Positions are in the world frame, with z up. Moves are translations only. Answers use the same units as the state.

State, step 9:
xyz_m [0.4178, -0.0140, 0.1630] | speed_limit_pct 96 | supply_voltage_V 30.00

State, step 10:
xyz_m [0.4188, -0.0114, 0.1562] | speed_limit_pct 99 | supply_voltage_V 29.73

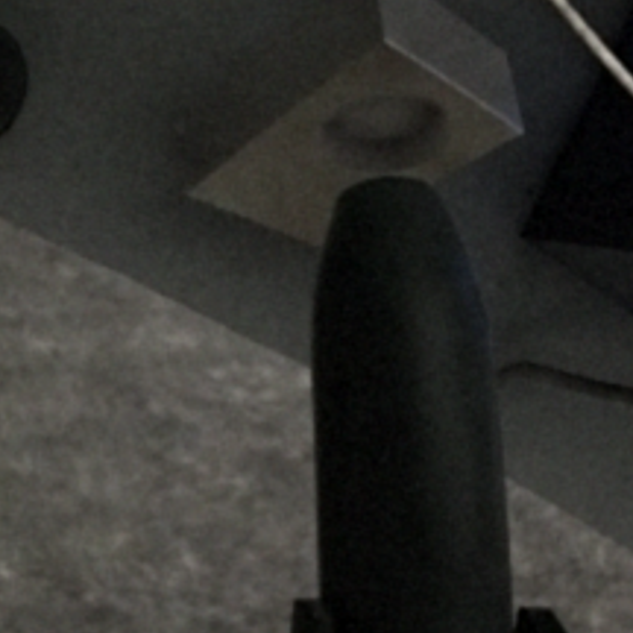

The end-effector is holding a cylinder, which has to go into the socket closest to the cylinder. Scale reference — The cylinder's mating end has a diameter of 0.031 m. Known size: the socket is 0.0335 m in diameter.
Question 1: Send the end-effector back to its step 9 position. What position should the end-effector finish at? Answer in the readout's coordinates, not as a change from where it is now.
[0.4178, -0.0140, 0.1630]
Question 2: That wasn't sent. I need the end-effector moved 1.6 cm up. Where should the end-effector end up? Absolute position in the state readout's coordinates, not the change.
[0.4188, -0.0114, 0.1722]
